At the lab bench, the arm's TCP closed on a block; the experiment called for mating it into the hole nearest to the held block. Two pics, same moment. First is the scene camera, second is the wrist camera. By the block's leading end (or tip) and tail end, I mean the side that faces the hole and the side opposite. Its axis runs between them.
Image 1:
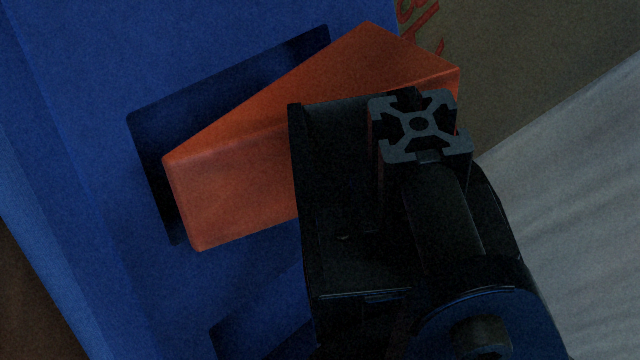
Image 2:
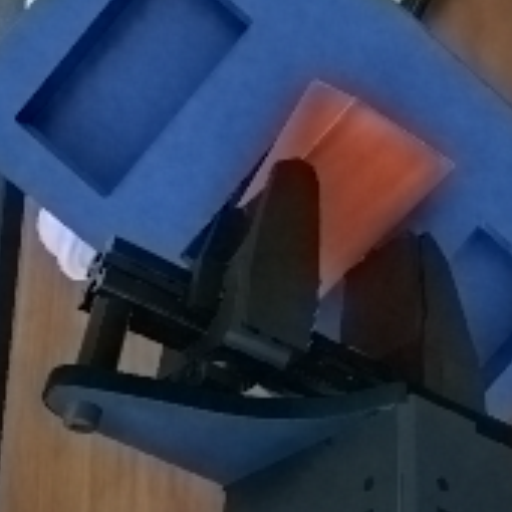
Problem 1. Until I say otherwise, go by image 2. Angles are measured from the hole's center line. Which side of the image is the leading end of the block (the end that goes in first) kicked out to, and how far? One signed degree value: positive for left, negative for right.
15°
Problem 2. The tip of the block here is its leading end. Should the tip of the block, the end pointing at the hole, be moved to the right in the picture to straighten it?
Yes
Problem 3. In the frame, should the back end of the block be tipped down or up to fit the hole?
up
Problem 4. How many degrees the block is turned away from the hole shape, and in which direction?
10° counterclockwise
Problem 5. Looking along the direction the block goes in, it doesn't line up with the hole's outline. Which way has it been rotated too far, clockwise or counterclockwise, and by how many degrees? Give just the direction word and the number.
counterclockwise 10
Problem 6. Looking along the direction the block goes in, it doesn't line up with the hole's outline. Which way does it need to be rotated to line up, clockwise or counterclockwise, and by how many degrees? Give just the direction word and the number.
clockwise 10
